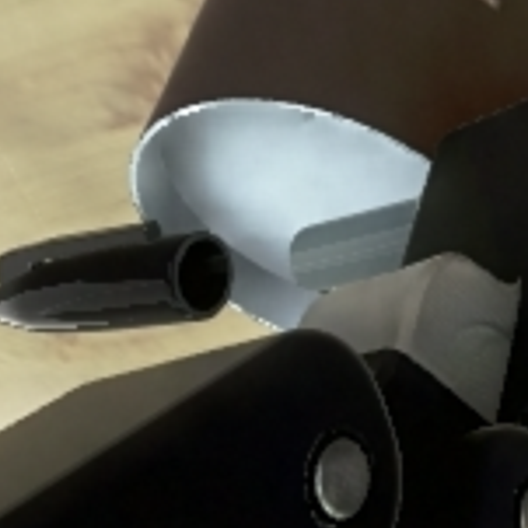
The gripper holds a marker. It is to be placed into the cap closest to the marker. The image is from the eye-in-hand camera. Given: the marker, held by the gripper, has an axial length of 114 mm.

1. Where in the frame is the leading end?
(313, 258)

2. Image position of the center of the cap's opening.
(204, 274)

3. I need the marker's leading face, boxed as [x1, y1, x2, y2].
[289, 225, 337, 291]

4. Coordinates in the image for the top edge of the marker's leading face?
(309, 225)

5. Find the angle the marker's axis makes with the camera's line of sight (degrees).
40°

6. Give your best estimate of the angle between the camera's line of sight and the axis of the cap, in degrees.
44°

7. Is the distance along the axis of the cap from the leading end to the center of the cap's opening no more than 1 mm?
no

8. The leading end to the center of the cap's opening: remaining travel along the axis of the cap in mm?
19.7 mm

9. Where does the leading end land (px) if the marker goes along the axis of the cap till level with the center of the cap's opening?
(215, 272)

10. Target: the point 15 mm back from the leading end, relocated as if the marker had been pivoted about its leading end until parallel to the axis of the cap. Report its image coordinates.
(398, 246)

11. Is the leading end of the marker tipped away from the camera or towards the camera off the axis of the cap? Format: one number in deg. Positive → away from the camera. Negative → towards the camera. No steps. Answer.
10

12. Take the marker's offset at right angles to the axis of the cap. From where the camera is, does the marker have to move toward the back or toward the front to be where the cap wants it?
front

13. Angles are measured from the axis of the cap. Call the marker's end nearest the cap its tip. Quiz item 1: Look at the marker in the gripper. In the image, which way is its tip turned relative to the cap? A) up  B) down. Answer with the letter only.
B

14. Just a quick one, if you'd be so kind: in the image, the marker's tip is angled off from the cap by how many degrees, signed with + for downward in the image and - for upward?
+3°
